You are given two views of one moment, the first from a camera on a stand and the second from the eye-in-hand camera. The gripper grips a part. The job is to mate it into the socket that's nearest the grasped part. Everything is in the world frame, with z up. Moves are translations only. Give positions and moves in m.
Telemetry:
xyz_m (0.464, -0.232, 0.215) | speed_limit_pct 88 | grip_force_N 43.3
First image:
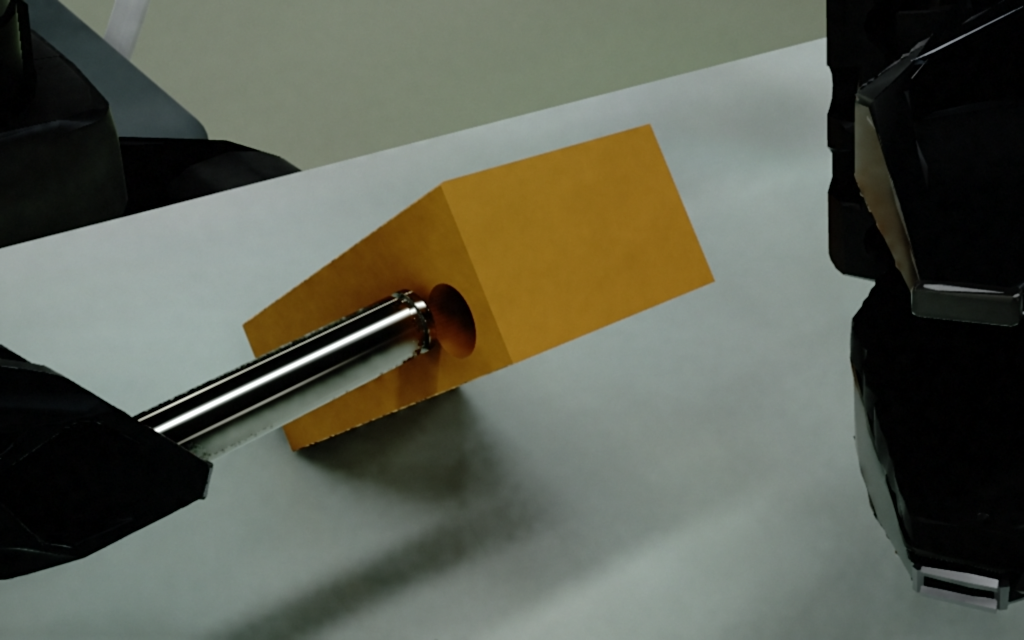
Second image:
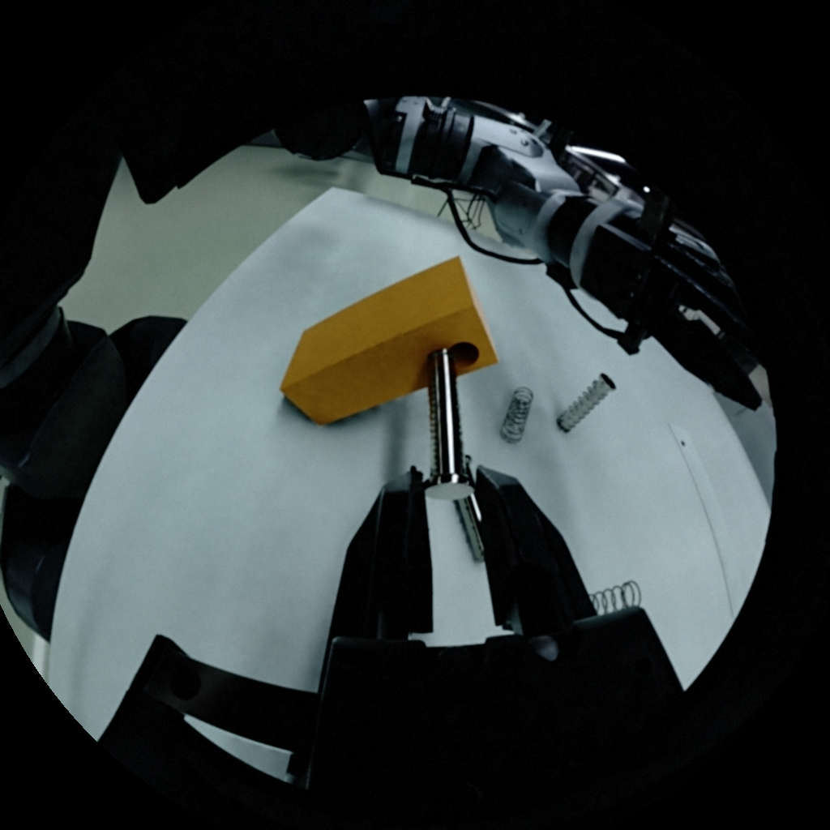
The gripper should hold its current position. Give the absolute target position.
(0.464, -0.232, 0.215)
